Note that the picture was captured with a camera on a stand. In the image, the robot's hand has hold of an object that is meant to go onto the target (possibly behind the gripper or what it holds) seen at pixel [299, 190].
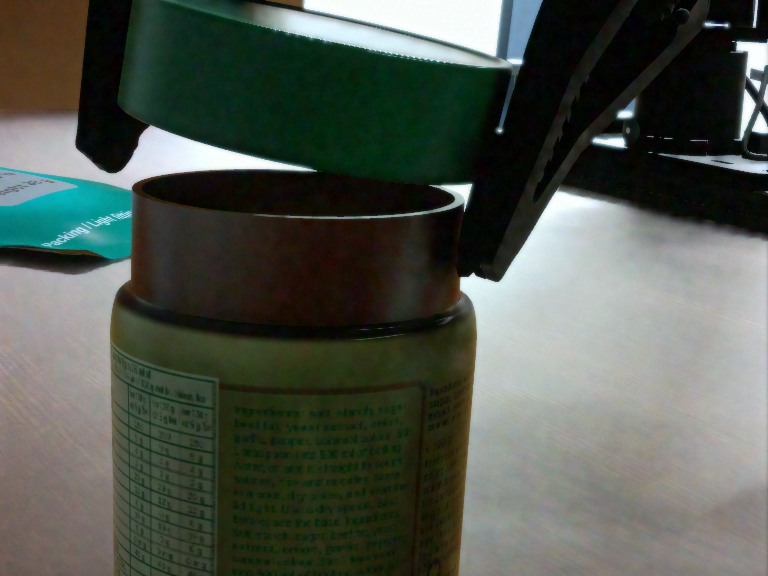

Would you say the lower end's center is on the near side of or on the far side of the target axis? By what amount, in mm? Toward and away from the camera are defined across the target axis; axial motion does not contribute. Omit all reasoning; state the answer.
1.1 mm to the far side
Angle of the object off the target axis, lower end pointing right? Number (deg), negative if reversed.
-9
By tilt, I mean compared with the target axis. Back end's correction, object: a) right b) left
b
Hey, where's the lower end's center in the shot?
[304, 136]
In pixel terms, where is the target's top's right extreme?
[465, 196]
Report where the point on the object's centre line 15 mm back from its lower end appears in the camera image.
[320, 53]
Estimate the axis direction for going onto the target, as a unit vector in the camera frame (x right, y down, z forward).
[-0.04, 0.98, 0.21]
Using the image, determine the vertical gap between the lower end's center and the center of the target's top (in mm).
9.6
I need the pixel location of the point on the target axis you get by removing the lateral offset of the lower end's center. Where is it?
[301, 137]
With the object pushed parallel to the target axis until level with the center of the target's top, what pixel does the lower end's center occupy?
[302, 190]
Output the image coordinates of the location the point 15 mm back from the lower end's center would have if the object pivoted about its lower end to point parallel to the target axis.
[306, 51]
